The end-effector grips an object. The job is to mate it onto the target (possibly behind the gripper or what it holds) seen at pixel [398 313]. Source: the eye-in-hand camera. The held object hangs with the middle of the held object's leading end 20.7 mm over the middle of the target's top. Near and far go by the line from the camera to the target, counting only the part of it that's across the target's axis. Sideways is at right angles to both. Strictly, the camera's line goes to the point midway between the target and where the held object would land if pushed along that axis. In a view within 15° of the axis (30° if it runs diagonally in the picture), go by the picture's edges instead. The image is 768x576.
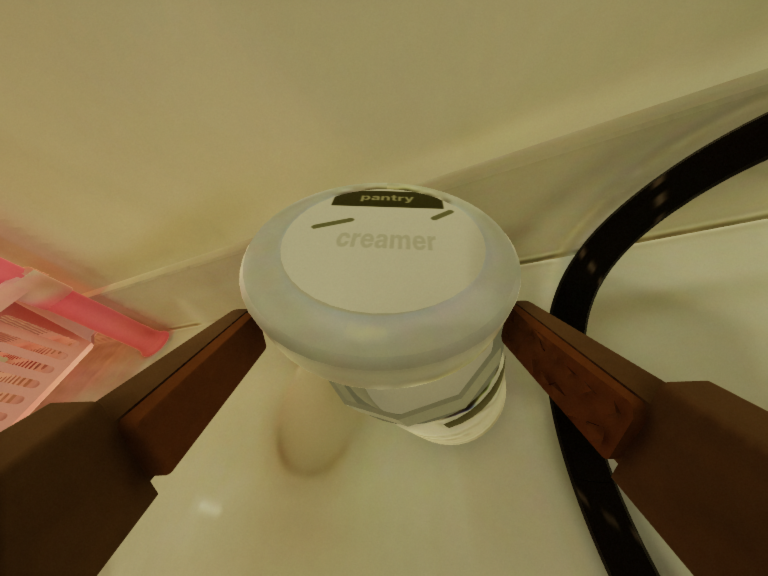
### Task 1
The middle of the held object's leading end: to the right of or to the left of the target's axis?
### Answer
right
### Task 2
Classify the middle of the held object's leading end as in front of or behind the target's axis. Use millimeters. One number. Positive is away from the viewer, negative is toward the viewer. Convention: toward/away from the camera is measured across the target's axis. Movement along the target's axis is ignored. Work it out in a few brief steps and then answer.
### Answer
Leading end at (382, 271), target at (398, 313)
Gap along the axis ≈ 20.7 mm
Pushed straight on, it lands at (399, 302)
Its miss has a component of 9.3 px away from the viewer
Scale that way ≈ 1.76 px/mm
Offset = 9.3 / 1.76 = 5.3 mm
So: 5.3
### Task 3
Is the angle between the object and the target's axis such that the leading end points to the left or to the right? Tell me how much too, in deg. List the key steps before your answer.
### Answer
Leading end at (382, 271)
10 mm back along its center line: (382, 251)
If it were straight, that would be at (372, 253)
The difference has a component of 9.2 px to the right
At about 2.81 px/mm, that's 9.2 / 2.81 = 3.3 mm
Its back end leans asin(3.3 / 10) = 19° that way, so its leading end points to the left
So: 19° left
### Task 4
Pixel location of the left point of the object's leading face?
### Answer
(260, 307)
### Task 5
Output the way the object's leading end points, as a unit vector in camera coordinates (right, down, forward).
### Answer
[0.01, 0.67, 0.75]
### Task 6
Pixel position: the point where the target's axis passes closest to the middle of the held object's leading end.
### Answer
(381, 283)
